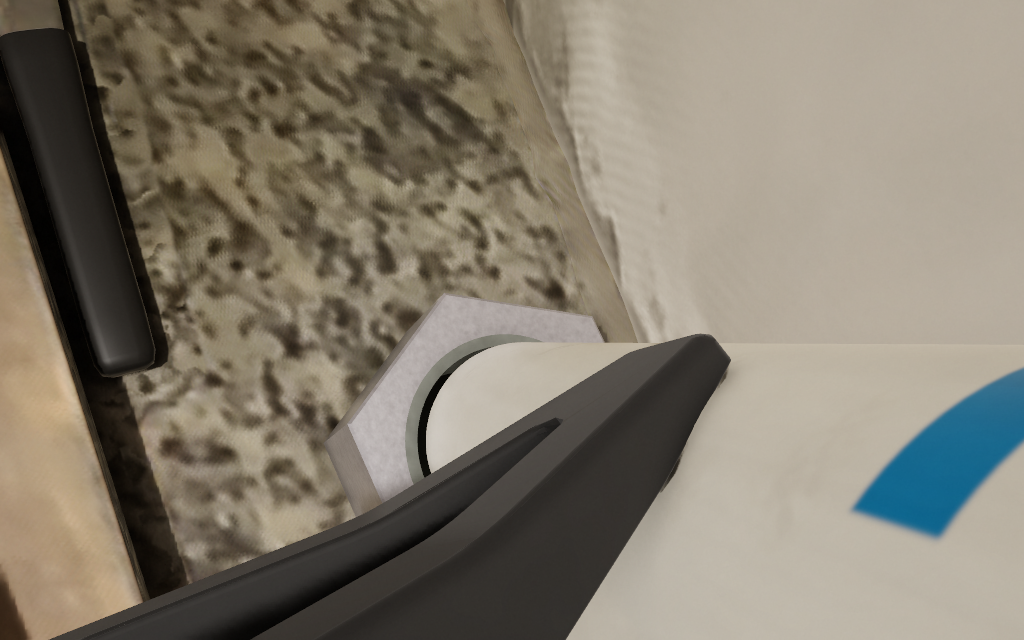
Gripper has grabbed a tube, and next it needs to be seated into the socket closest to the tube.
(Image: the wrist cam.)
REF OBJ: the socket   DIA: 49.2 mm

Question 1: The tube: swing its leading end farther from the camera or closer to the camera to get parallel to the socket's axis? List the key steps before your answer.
Leading end at [522, 438]
50 mm back along its center line: [580, 469]
If it were straight, that would be at [611, 411]
The difference has a component of 44.0 px closer to the camera
At about 4.77 px/mm, that's 44.0 / 4.77 = 9.2 mm
Its rear end leans asin(9.2 / 50) = 11° that way, so its leading end points farther from the camera
Answer: Closer
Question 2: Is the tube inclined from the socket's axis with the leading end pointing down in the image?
No
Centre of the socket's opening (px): [513, 441]
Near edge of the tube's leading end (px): [428, 464]
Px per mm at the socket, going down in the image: 4.0
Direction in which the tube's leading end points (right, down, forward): [-0.20, 0.02, 0.98]
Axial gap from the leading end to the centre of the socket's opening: 6.5 mm
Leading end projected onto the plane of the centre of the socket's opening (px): [513, 441]
